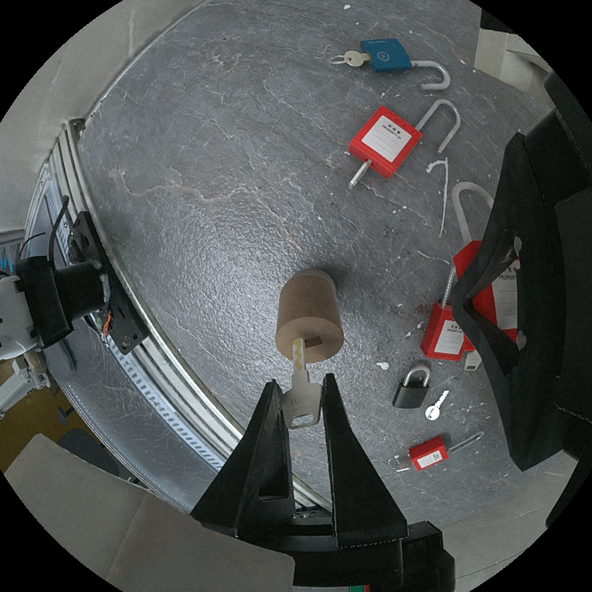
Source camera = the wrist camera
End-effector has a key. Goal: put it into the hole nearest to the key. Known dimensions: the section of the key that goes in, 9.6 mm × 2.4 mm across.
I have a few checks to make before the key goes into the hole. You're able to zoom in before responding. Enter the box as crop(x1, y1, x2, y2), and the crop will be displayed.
crop(240, 280, 350, 390)
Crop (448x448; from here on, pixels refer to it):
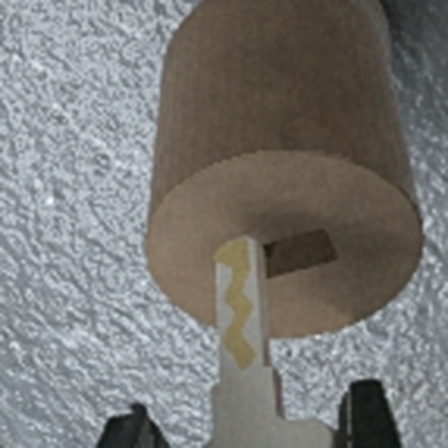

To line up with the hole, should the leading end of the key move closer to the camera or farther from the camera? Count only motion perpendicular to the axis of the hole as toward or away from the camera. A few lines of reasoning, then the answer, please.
Leading end at (237, 243), hole at (285, 256)
Gap along the axis ≈ 5.6 mm
Pushed straight in, it lands at (237, 215)
Its miss has a component of 42.6 px closer to the camera
Scale that way ≈ 4.51 px/mm
Offset = 42.6 / 4.51 = 9.4 mm
So: farther

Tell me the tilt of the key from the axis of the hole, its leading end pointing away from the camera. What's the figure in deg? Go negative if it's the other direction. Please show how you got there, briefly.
If it were straight, the key would be seen about 47° from end-on
It's seen about 52° from end-on
Its back end leans 52 - 47 = 5° farther from the camera, so its leading end points closer to the camera
So: -5

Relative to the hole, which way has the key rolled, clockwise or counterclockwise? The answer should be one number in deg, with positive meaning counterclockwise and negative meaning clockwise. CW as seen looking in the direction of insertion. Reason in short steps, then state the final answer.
Across its leading end, its midline runs from (217, 251) to (257, 234)
Matched to the hole, that would run from (215, 249) to (260, 236)
So it's rolled about 11° counterclockwise
So: 11

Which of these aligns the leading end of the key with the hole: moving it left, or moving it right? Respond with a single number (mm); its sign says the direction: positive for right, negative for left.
7.1

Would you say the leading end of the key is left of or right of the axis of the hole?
left

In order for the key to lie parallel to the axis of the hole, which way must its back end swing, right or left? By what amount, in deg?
2 deg left
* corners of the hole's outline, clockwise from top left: (229, 252), (324, 227), (340, 259), (248, 284)
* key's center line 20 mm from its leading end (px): (243, 362)
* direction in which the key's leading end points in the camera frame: [-0.03, -0.66, 0.75]
